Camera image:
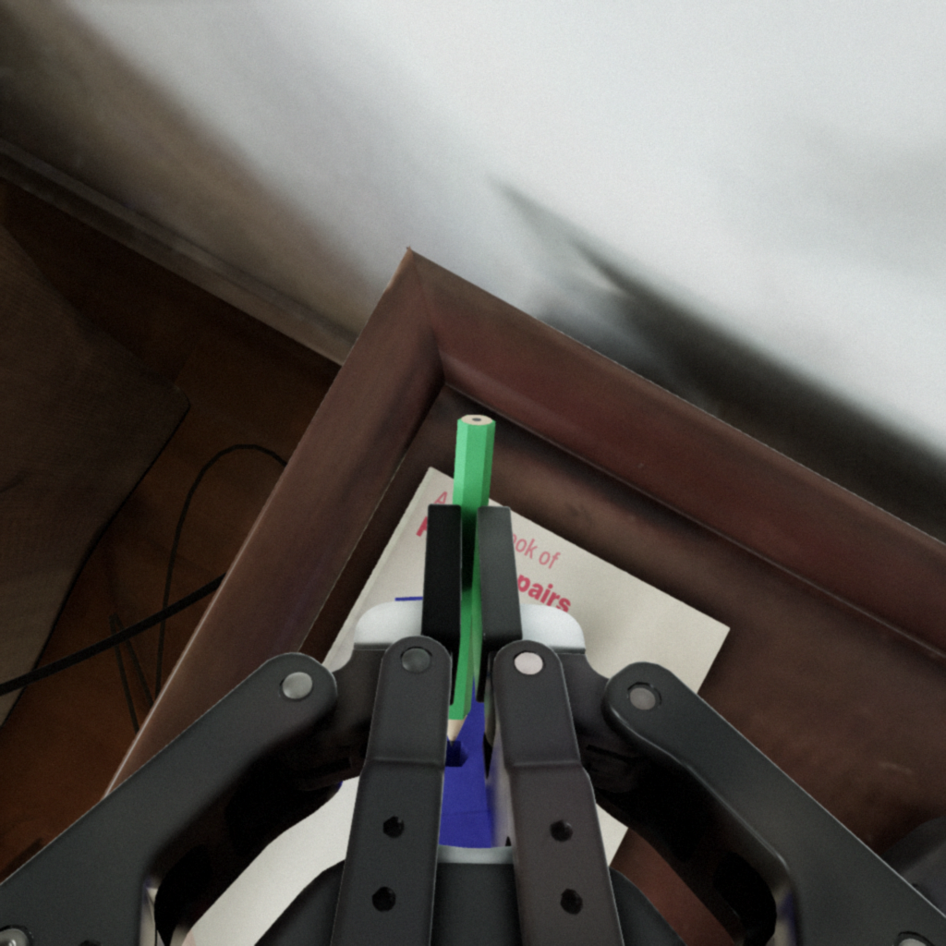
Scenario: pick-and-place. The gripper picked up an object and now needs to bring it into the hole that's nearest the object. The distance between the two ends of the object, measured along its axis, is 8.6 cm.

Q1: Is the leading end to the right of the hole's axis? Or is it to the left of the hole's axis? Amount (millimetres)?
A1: 0 mm
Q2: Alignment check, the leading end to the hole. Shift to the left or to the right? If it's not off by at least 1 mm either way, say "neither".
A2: neither
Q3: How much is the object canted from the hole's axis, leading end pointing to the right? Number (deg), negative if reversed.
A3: 0
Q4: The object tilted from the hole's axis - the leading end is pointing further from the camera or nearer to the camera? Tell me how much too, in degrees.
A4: Nearer, 9°
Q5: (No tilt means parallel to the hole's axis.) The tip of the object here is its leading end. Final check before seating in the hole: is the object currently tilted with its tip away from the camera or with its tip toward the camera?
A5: It is tilted with its tip 9° toward the camera.
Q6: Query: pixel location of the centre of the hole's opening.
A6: (452, 753)
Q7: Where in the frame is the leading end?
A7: (451, 746)
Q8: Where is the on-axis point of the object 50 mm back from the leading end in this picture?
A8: (464, 572)
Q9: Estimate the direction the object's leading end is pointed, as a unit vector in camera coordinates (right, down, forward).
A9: [-0.07, 0.92, 0.38]
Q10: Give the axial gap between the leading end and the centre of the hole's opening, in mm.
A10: 2 mm
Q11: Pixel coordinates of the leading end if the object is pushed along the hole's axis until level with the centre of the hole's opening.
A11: (451, 752)
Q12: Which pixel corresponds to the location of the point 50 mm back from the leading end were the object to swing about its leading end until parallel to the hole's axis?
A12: (462, 591)
